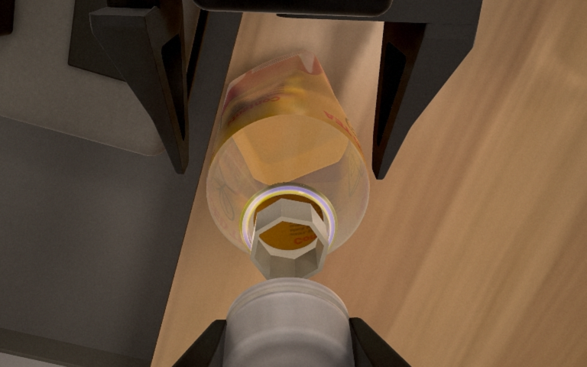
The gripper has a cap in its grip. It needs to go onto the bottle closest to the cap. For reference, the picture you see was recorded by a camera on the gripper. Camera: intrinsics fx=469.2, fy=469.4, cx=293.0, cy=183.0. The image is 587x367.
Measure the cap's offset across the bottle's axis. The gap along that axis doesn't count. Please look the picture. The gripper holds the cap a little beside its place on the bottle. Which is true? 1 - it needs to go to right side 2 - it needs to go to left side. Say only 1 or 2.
1
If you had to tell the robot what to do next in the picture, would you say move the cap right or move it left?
I'd say move it right.
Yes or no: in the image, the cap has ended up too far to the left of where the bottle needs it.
Yes
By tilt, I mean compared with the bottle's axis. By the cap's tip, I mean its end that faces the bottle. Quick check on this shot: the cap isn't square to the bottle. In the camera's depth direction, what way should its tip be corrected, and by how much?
Away from the camera, 5°
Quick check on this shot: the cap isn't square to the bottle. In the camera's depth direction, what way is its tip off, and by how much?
Toward the camera, 5°
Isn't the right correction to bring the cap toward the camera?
Yes
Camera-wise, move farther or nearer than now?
Nearer
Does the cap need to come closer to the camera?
Yes.
